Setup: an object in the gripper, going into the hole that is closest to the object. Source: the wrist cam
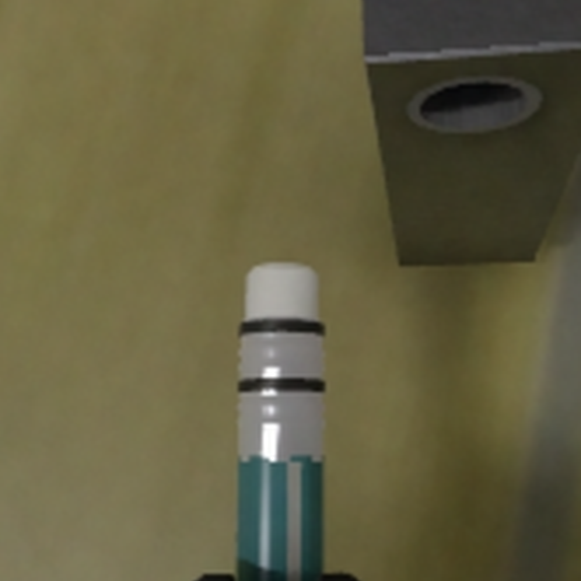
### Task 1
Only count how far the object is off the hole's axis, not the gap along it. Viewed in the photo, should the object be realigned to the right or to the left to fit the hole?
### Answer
Right
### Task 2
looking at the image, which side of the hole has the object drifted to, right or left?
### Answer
left
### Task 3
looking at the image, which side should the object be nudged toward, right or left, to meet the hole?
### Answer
right
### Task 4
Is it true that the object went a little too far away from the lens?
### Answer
Yes
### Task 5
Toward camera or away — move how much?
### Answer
2.1 mm toward the camera.
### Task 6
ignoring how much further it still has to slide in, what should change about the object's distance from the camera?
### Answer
make it closer
